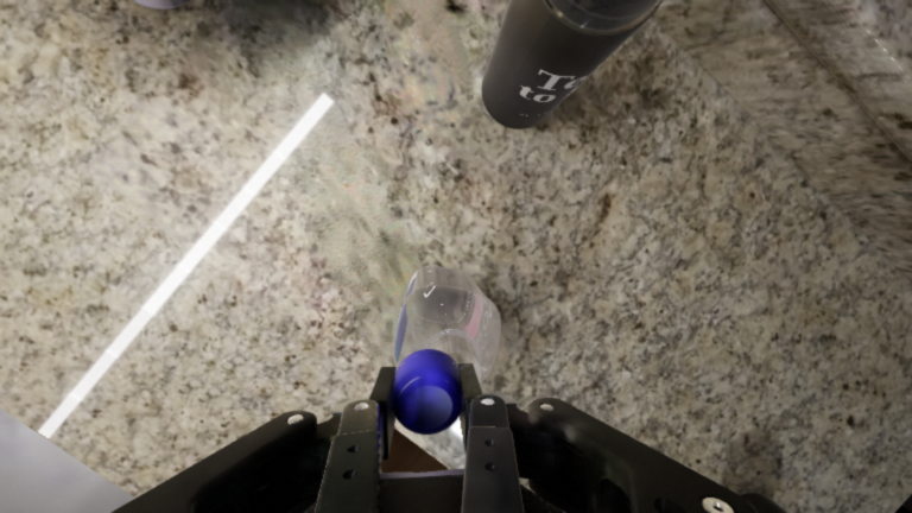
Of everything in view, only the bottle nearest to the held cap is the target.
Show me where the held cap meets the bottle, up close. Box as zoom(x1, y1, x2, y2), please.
zoom(350, 290, 520, 460)
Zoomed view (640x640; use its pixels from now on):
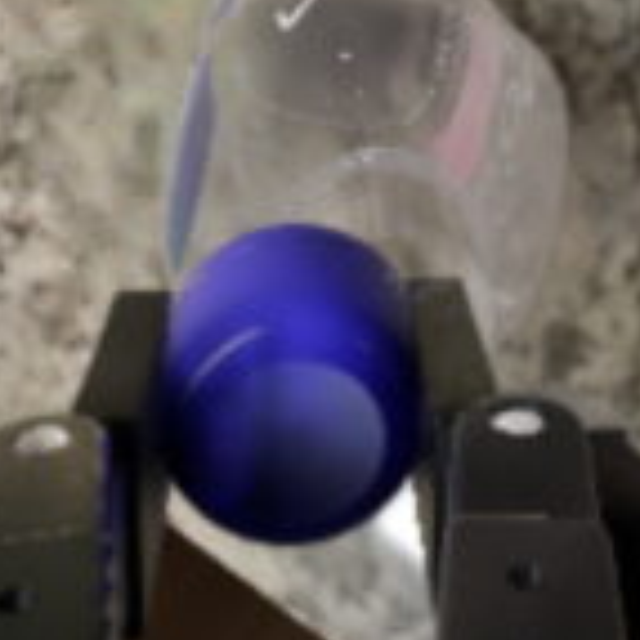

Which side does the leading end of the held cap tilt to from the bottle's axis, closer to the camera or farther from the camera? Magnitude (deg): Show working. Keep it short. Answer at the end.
Leading end at (293, 339)
20 mm back along its center line: (292, 439)
If it were straight, that would be at (292, 423)
The difference has a component of 16.3 px farther from the camera
At about 9.0 px/mm, that's 16.3 / 9.0 = 1.8 mm
Its rear end leans asin(1.8 / 20) = 5° that way, so its leading end points closer to the camera
So: 5° closer
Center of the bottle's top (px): (394, 322)
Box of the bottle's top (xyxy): [296, 224, 493, 418]
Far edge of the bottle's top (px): (401, 418)
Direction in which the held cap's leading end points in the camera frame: [-0.08, -0.18, 0.98]
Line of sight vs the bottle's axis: 25°
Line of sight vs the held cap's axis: 30°
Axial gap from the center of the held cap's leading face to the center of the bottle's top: 4.9 mm
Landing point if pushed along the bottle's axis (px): (293, 322)
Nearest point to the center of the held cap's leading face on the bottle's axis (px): (397, 339)
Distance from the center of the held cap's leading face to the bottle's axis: 12.7 mm
